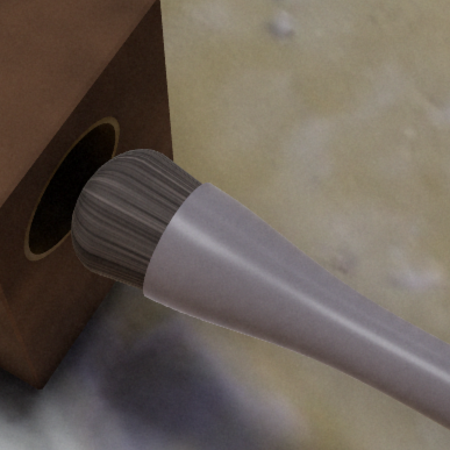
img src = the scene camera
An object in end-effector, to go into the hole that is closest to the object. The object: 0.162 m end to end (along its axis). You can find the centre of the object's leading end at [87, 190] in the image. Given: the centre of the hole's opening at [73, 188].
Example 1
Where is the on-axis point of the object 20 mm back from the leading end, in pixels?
[227, 266]
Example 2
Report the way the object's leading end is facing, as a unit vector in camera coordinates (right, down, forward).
[-0.86, -0.44, 0.27]
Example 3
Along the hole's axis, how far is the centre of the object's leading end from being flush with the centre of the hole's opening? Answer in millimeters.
2.3 mm
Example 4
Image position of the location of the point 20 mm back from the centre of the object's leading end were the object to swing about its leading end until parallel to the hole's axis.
[227, 266]
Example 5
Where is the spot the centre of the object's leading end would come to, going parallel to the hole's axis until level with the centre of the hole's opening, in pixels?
[71, 181]
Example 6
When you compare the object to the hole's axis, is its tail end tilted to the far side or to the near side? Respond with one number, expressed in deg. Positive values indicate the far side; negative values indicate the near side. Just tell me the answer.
-1
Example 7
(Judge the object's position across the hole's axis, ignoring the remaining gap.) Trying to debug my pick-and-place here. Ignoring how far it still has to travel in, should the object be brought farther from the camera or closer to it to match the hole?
Farther
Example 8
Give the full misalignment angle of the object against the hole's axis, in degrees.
1
